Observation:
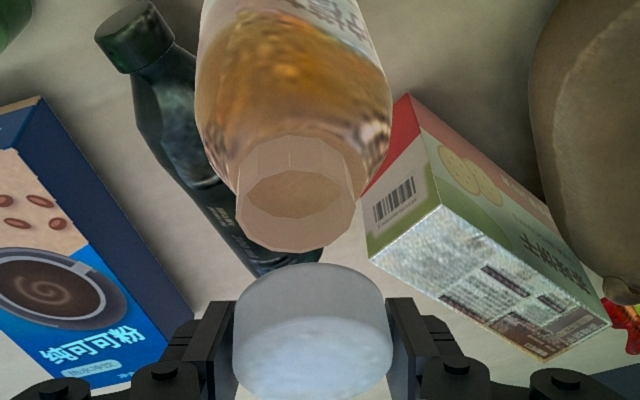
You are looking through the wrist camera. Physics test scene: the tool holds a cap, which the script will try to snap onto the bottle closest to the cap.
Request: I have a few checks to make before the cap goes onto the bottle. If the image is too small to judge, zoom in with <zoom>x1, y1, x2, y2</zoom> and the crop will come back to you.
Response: <zoom>120, 30, 490, 400</zoom>
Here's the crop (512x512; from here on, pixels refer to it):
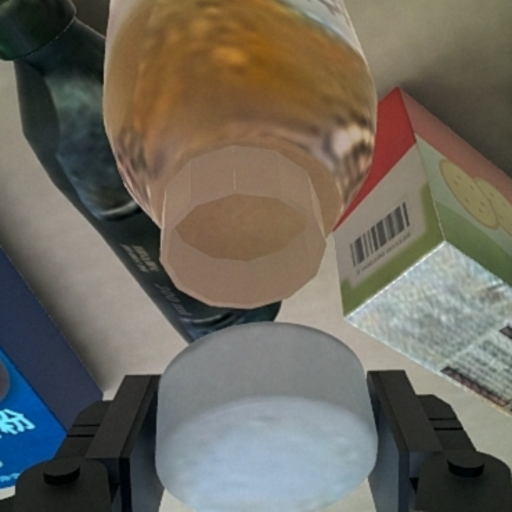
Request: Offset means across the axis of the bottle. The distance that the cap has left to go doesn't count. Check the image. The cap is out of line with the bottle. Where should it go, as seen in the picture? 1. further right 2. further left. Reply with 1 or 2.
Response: 2
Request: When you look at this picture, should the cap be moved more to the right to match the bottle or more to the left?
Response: left
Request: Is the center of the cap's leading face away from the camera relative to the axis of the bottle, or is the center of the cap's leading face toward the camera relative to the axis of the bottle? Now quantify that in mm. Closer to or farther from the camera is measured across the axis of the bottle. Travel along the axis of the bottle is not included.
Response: Away, 12.5 mm
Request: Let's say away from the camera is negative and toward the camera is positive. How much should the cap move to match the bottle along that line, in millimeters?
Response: +12.5 mm
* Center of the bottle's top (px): [243, 253]
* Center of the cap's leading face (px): [261, 389]
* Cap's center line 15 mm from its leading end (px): [267, 458]
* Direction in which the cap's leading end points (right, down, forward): [-0.08, -0.67, 0.74]
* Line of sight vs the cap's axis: 52.9°
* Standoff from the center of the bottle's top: 24.3 mm
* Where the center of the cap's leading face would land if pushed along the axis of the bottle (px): [256, 296]
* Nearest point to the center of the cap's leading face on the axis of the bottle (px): [247, 346]
